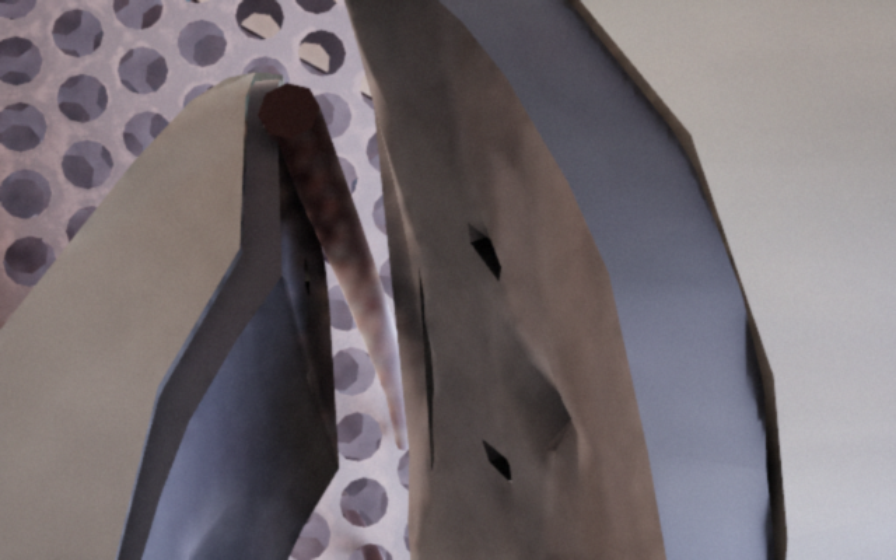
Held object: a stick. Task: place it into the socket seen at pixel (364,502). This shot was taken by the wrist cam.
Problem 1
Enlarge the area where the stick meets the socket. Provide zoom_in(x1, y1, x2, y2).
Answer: zoom_in(190, 230, 510, 550)
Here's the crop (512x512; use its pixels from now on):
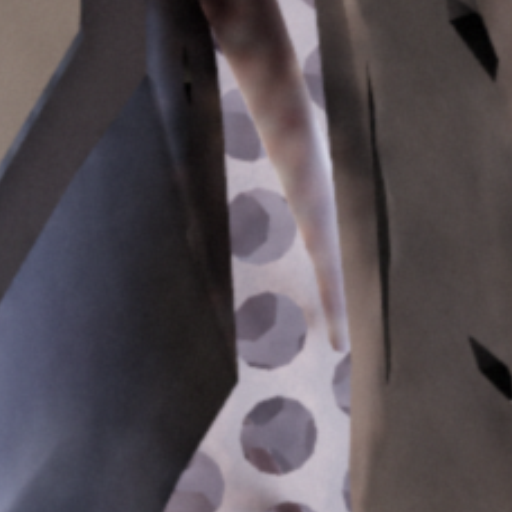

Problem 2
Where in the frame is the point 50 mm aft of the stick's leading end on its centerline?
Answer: [309, 240]

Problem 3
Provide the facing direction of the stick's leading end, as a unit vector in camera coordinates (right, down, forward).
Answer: [0.01, 0.30, 0.96]

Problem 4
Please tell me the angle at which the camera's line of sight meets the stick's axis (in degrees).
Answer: 8.5°

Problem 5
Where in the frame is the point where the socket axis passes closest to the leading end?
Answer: [282, 441]

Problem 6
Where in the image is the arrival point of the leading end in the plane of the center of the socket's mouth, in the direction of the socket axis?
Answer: [338, 335]

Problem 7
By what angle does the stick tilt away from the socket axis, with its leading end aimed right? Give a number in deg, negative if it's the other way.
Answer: 9.5

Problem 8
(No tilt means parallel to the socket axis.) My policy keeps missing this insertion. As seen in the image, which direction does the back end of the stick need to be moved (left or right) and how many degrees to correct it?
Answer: Right, 9.5 degrees

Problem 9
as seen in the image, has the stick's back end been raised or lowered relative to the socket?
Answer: it's been raised.

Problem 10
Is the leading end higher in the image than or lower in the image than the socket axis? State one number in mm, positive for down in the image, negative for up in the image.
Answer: -10

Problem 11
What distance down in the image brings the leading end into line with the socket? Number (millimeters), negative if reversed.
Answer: 10

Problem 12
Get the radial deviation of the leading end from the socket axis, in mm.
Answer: 12 mm
